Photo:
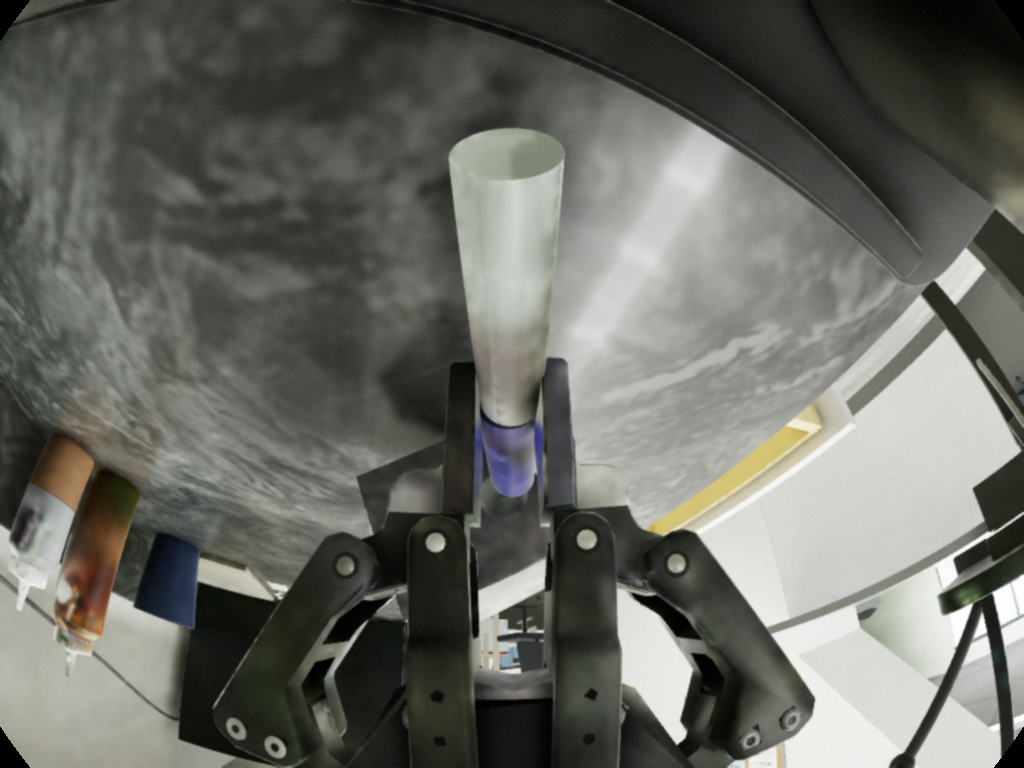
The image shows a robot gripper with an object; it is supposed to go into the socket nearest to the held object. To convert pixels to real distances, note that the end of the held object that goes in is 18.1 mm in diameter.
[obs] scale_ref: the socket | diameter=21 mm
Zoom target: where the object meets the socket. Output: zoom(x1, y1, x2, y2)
zoom(410, 350, 610, 550)
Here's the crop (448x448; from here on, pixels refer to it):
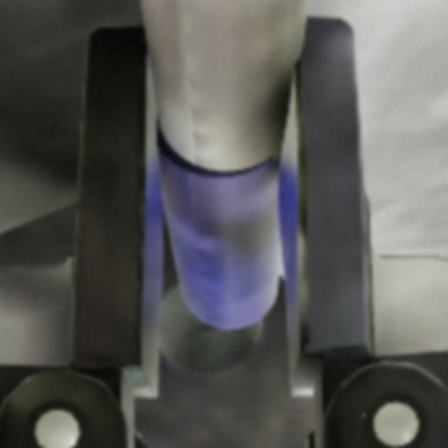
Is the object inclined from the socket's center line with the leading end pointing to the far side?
Yes
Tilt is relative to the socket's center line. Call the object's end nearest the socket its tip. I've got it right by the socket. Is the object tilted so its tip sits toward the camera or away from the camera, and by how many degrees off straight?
Tip away from the camera, 8.9°
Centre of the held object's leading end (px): (229, 283)
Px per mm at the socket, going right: 5.2
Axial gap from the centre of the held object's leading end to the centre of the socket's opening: 16 mm
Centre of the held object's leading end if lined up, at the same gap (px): (201, 287)
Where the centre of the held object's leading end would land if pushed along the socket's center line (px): (234, 319)
